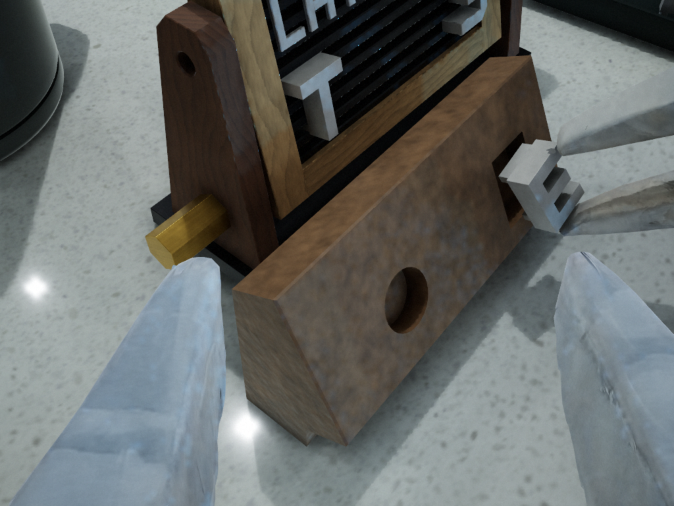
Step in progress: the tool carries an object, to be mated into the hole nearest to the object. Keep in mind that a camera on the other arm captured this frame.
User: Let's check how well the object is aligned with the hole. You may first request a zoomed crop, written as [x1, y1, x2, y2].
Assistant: [430, 100, 610, 280]
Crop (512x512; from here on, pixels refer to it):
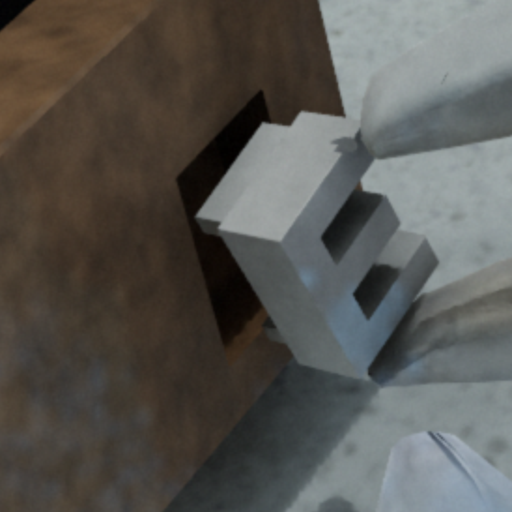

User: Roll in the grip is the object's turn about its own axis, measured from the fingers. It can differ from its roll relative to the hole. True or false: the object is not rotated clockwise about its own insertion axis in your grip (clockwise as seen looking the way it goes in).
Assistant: True

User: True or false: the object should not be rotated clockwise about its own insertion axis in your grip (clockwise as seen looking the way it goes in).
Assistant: False

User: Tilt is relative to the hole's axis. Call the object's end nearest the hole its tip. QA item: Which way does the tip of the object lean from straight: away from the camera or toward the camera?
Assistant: The tip leans 7° away from the camera.

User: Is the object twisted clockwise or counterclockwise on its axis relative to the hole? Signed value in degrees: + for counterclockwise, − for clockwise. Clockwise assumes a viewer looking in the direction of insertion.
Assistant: 17

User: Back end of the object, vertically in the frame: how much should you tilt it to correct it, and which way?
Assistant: 6°, up

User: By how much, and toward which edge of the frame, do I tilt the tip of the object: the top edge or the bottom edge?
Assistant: 6° toward the bottom edge

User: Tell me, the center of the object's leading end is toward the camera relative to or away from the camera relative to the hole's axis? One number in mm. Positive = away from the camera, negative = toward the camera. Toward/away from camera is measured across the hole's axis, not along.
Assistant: 0

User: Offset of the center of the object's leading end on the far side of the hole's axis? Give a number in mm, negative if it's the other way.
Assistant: 0

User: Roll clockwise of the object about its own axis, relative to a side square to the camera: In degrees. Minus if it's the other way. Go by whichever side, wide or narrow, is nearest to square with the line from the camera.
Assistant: 34

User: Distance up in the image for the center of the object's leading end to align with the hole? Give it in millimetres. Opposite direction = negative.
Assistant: 0

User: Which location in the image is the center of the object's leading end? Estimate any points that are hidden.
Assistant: [265, 233]

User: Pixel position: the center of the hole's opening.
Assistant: [245, 228]

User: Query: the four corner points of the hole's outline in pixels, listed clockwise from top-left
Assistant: [262, 87], [309, 275], [229, 367], [175, 177]

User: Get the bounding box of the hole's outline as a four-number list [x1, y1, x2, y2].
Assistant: [175, 87, 309, 367]

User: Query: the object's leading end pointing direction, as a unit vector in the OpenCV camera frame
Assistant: [-0.61, -0.23, 0.76]

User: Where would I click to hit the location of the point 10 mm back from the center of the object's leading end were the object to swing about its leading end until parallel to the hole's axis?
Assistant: [328, 237]

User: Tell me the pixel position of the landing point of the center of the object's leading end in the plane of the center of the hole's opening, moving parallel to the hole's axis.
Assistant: [243, 231]

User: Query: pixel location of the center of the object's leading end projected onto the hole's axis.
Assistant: [267, 230]

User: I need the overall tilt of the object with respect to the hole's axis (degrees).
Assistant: 9°
